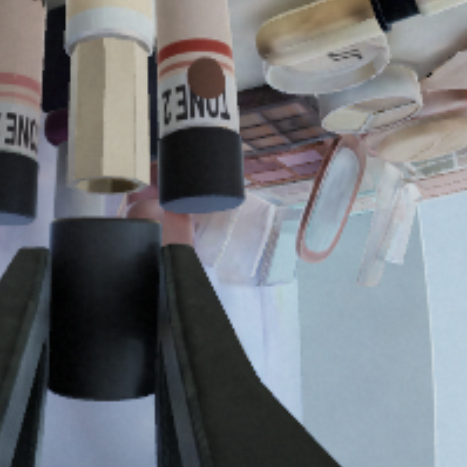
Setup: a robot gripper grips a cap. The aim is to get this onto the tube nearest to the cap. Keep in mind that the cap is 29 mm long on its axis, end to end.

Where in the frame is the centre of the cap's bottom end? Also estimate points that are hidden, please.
(105, 220)
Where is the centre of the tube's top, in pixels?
(108, 186)
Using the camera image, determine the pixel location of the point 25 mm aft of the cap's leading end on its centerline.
(102, 367)
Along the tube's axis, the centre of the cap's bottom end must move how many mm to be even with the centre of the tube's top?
6 mm
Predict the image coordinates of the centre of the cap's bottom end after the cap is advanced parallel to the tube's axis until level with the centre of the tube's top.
(106, 183)
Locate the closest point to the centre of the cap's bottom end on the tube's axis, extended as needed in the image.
(108, 222)
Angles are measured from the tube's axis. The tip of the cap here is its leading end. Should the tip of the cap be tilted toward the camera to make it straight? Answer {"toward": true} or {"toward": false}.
{"toward": false}
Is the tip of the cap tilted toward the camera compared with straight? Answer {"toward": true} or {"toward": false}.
{"toward": true}
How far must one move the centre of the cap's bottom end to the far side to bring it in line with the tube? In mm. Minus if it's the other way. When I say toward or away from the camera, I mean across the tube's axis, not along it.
2
